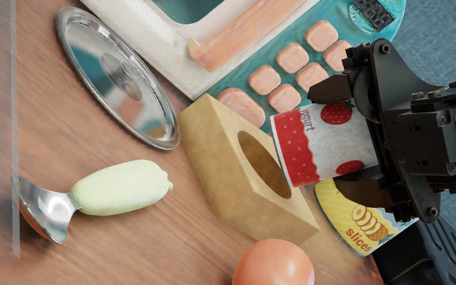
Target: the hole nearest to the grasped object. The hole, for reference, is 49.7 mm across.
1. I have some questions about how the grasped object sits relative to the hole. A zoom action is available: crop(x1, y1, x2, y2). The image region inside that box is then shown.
crop(180, 50, 380, 250)
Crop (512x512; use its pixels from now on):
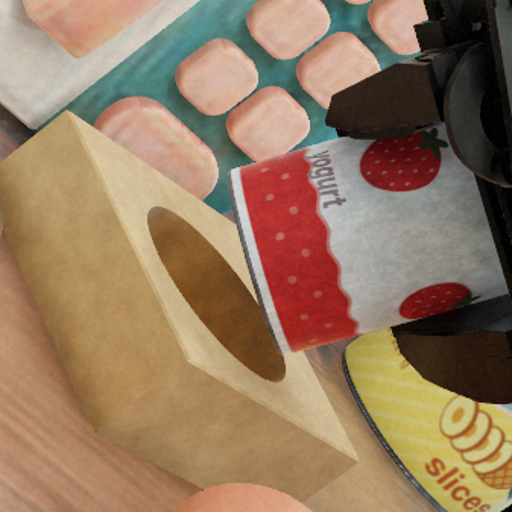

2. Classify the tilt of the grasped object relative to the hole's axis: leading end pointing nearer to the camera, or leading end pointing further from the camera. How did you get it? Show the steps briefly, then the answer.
If it were straight, the grasped object would be seen about 76° from end-on
It's seen about 86° from end-on
Its rear end leans 86 - 76 = 10° further from the camera, so its leading end points nearer to the camera
Answer: nearer

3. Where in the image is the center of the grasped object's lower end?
(253, 263)

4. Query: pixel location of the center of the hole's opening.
(217, 293)

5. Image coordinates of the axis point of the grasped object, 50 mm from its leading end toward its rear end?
(466, 203)

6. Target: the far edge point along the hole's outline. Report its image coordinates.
(239, 276)

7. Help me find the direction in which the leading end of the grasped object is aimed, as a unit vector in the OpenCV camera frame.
[-0.95, 0.27, 0.12]

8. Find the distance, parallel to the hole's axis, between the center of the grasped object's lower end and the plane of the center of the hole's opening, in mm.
11.4 mm

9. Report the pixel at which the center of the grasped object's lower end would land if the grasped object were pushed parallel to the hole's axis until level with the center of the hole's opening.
(215, 292)
